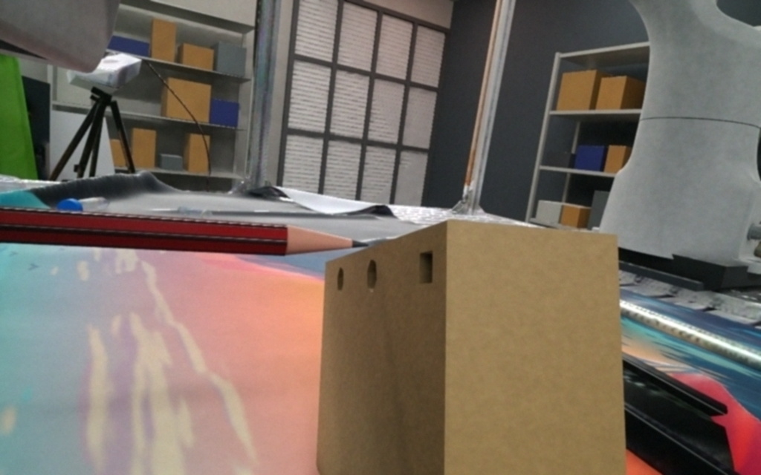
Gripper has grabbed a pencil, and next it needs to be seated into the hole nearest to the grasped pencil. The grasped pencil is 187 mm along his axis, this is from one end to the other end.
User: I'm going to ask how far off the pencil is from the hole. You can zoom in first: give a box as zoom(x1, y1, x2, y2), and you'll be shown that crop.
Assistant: zoom(270, 160, 470, 360)
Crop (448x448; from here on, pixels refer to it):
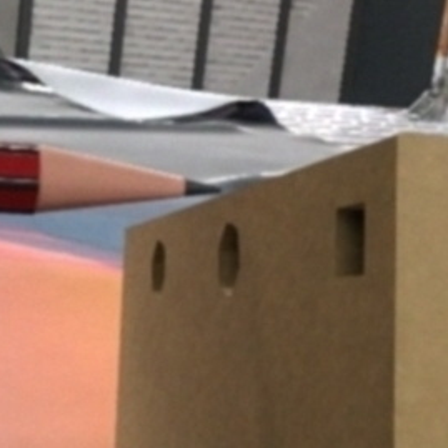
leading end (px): [221, 189]
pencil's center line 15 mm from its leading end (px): [75, 181]
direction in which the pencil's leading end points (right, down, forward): [0.95, 0.06, 0.31]
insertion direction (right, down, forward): [0.95, 0.07, 0.31]
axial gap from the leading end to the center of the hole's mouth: 2 mm
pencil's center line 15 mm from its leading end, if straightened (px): [76, 179]
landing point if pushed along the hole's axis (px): [237, 191]
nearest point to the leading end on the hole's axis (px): [212, 257]
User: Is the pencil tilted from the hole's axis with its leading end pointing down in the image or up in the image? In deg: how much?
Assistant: up, 0.7°
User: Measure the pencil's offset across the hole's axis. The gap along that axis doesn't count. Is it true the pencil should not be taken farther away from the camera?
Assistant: No
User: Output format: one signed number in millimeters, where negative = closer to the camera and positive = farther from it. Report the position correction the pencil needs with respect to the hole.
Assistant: 2
